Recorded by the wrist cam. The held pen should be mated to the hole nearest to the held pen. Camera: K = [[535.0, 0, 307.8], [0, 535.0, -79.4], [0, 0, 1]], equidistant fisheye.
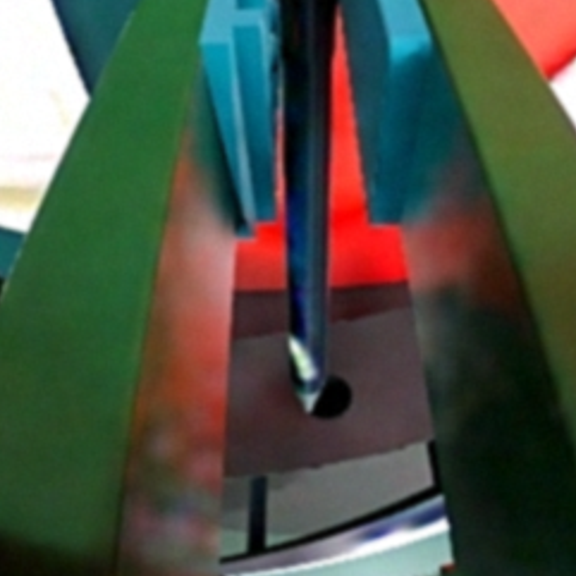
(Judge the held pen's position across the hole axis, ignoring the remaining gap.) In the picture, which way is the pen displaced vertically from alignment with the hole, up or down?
Down

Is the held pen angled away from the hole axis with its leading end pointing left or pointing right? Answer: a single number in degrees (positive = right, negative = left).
0

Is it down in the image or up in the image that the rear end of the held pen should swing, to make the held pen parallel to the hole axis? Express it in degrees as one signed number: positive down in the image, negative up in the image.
25
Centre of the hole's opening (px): (326, 396)
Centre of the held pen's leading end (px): (308, 409)
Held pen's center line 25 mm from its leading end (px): (308, 358)
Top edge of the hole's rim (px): (325, 373)
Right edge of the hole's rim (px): (351, 395)
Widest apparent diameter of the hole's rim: 51 px
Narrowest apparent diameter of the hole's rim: 44 px
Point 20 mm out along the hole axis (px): (328, 388)
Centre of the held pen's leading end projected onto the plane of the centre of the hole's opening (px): (308, 410)
